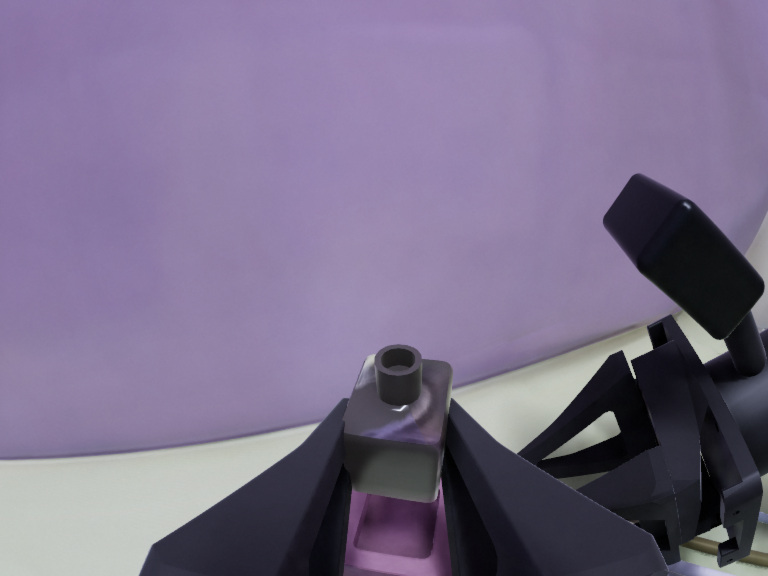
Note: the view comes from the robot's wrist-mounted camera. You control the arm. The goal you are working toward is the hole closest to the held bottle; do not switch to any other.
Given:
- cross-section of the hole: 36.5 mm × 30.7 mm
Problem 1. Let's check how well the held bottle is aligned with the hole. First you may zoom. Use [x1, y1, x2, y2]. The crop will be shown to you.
[210, 226, 560, 576]
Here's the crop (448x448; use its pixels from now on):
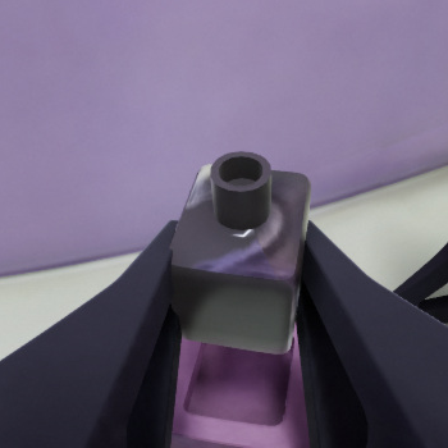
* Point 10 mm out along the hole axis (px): (242, 356)
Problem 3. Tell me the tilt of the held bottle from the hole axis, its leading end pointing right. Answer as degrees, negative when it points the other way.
0
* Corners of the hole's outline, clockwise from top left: (207, 321), (295, 333), (282, 428), (181, 411)
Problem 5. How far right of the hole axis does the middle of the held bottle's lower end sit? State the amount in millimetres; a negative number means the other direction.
-0.1
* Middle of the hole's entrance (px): (242, 372)
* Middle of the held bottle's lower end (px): (245, 295)
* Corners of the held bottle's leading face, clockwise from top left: (208, 240), (304, 254), (289, 359), (176, 339)
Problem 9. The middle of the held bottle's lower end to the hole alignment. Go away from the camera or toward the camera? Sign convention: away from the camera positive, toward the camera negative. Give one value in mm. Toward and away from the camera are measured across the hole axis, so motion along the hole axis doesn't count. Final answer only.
+4.1
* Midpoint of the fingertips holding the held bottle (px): (239, 240)
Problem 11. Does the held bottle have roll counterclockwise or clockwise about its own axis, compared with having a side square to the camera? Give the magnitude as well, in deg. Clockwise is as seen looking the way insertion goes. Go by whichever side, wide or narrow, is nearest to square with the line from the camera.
Clockwise, 9°
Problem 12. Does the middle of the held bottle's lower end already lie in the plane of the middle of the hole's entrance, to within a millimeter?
No
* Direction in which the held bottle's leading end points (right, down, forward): [0.01, 0.86, 0.52]
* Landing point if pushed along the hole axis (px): (241, 382)
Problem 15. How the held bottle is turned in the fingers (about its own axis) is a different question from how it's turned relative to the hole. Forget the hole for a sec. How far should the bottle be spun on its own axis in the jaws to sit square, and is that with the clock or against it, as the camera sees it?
12 degrees against the clock
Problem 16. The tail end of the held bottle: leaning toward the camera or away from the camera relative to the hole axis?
Toward
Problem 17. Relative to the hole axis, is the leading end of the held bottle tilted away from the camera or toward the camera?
Away
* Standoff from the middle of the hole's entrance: 46.5 mm
